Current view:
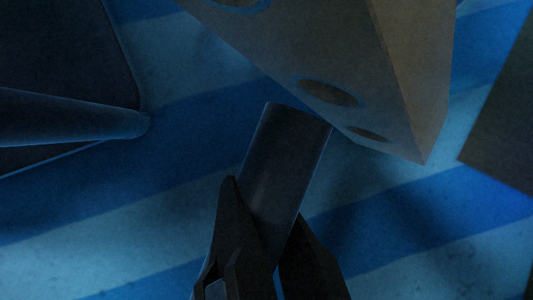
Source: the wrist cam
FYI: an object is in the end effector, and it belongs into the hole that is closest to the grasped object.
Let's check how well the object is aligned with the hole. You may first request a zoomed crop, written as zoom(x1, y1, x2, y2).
zoom(190, 0, 450, 260)
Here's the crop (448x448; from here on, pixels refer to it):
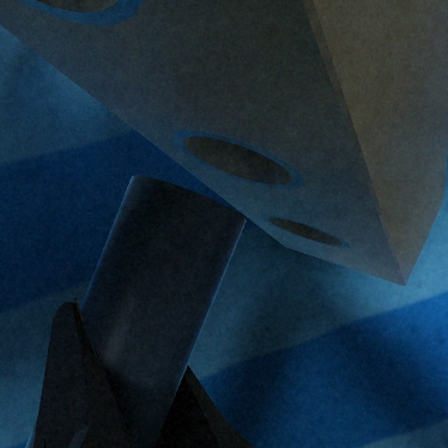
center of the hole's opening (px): [235, 162]
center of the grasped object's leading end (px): [187, 199]
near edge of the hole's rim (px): [244, 147]
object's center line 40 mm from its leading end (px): [121, 364]
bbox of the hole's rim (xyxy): [183, 136, 292, 185]
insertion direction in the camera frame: [0.38, -0.92, -0.05]
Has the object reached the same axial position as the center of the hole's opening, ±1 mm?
no
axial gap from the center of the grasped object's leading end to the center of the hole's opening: 15.4 mm
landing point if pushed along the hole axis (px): [214, 134]
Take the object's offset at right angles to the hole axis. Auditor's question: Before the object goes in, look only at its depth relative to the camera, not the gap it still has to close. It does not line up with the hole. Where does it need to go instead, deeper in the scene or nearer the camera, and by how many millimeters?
Deeper in the scene, 15.7 mm
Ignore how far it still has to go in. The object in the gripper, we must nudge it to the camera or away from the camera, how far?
Away from the camera, 15.7 mm.
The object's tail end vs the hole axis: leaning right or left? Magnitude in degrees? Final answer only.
right, 1 degree
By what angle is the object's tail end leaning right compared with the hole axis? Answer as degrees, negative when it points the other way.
1
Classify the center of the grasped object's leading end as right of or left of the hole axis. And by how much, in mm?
left, 7.1 mm
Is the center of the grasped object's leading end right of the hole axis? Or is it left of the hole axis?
left
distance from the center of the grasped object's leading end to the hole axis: 17.2 mm
